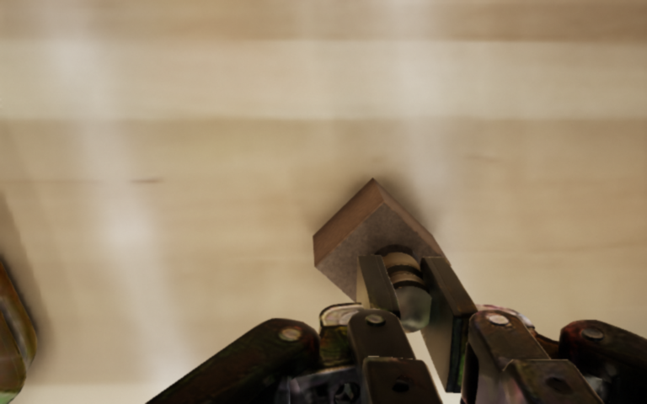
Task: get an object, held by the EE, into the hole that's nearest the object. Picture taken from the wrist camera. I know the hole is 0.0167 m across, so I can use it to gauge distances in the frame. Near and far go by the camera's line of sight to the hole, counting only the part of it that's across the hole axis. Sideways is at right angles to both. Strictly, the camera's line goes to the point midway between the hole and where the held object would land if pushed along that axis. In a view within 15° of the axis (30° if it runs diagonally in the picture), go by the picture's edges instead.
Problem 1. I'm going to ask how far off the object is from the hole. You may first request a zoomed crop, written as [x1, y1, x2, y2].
[340, 220, 460, 340]
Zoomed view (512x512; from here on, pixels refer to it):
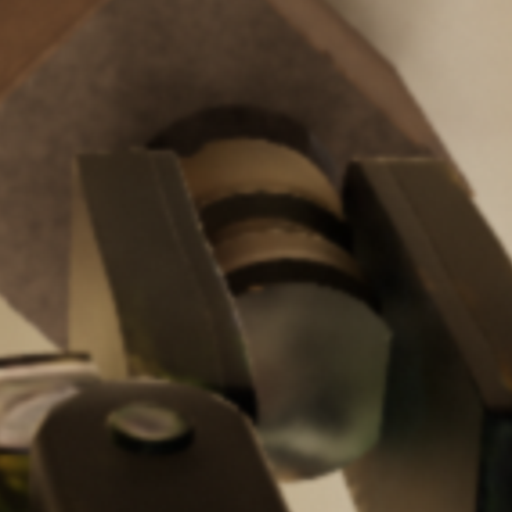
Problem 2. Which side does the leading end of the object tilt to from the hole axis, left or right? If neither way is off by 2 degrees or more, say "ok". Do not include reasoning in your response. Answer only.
ok
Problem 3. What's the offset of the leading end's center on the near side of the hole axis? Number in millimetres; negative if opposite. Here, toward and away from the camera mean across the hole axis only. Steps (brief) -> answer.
Leading end at [233, 229], hole at [231, 208]
Gap along the axis ≈ 7.6 mm
Pushed straight in, it lands at [217, 187]
Its miss has a component of 24.7 px to the near side
Scale that way ≈ 12.14 px/mm
Offset = 24.7 / 12.14 = 2.0 mm
=> 2.0
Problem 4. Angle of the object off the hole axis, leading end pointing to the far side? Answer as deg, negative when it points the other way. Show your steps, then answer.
If it were straight, the object would be seen about 26° from end-on
It's seen about 27° from end-on
Its rear end leans 27 - 26 = 1° to the far side, so its leading end points to the near side
=> -1
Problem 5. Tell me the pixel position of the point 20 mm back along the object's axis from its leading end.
[281, 365]
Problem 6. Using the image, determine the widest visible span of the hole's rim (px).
225 px
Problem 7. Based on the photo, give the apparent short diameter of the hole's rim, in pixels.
201 px
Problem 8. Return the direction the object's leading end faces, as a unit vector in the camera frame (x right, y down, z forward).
[-0.03, -0.32, 0.95]
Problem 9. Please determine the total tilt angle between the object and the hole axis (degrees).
2 degrees
